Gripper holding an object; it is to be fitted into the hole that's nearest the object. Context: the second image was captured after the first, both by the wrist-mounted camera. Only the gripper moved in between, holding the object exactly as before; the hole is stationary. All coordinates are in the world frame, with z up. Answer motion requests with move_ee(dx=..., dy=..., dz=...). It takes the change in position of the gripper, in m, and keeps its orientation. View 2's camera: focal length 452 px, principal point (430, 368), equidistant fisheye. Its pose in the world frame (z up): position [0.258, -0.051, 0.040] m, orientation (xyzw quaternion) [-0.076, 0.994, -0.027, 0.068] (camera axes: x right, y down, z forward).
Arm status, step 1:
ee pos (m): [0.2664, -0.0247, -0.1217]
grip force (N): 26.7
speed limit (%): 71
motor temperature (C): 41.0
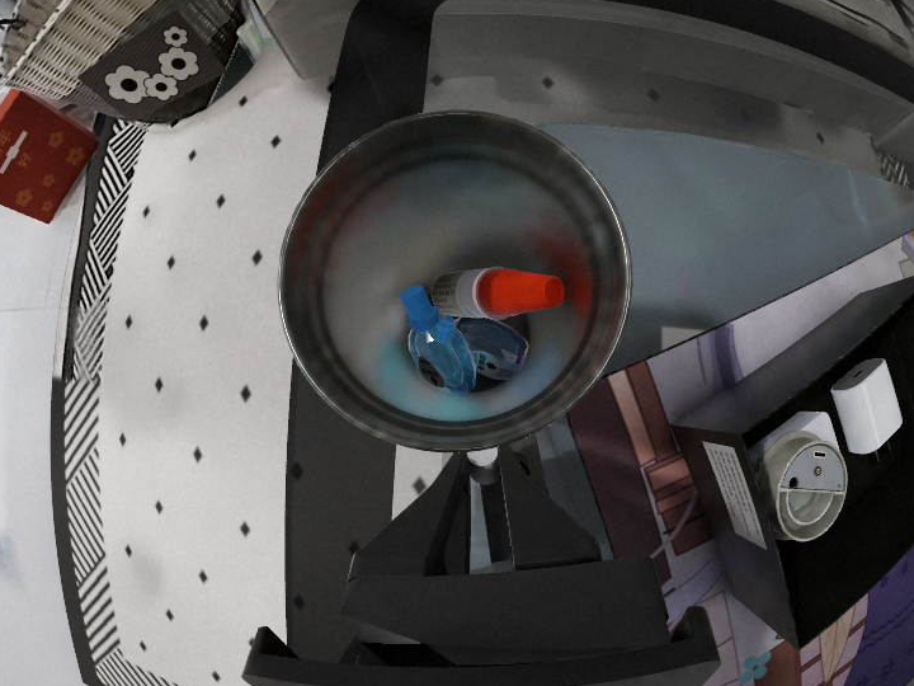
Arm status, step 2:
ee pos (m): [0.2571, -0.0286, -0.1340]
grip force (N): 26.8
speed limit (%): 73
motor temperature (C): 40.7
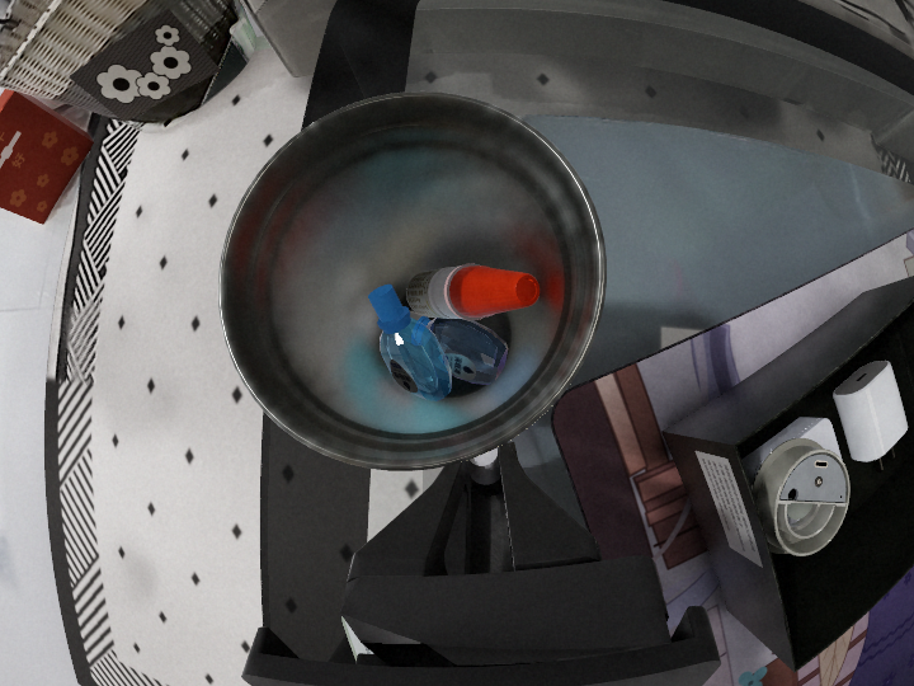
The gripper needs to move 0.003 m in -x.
move_ee(dx=-0.0030, dy=0.0000, dz=0.0000)
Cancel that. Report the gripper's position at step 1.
[0.2664, -0.0247, -0.1217]
